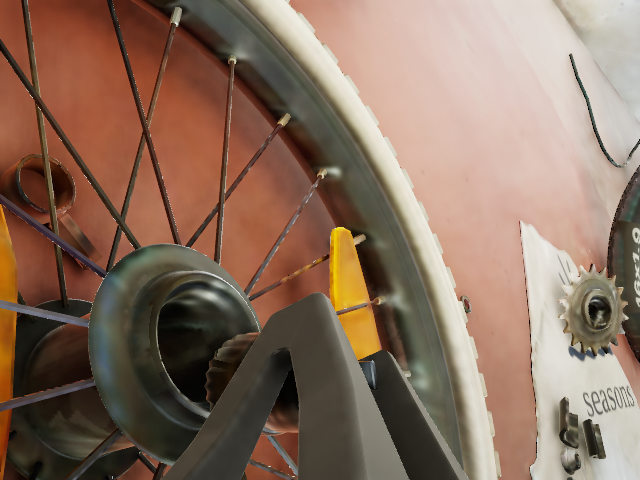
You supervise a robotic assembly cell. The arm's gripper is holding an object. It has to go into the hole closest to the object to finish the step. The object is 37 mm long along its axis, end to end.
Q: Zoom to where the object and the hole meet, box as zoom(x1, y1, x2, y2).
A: zoom(40, 110, 410, 480)
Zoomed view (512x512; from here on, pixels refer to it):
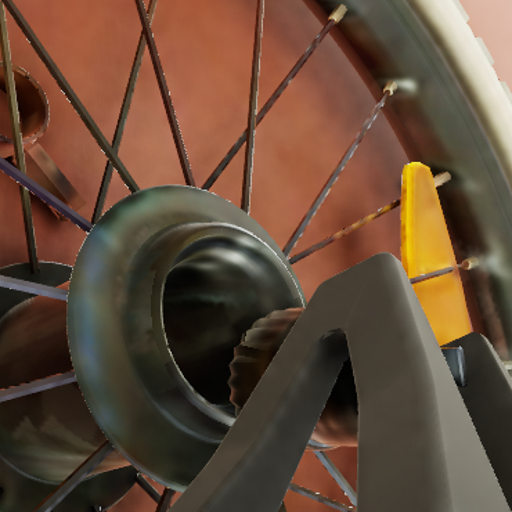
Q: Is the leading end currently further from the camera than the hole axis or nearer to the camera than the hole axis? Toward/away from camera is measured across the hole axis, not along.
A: Nearer
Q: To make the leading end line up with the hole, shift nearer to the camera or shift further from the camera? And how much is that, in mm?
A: 3.3 mm further
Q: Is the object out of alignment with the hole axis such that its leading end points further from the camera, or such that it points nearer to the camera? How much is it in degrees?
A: 9° further
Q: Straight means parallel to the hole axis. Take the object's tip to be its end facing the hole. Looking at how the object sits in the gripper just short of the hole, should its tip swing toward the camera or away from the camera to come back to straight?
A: Its tip should swing 9° toward the camera.
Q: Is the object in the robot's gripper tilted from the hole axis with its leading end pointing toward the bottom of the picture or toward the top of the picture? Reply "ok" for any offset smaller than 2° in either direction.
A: Up
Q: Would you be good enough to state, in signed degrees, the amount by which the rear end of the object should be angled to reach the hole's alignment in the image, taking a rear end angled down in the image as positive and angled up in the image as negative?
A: -9°
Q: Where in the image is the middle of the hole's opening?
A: [239, 320]
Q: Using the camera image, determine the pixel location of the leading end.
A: [277, 379]
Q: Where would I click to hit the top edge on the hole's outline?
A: [212, 232]
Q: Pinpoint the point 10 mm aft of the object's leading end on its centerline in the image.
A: [315, 377]
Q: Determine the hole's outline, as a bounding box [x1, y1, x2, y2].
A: [164, 232, 304, 415]
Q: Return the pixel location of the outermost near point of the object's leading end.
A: [225, 396]
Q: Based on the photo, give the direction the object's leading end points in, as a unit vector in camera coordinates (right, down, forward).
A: [-0.71, 0.16, 0.69]
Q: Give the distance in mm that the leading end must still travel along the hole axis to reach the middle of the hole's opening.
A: 8.0 mm
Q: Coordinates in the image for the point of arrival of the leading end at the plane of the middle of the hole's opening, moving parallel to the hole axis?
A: [246, 388]
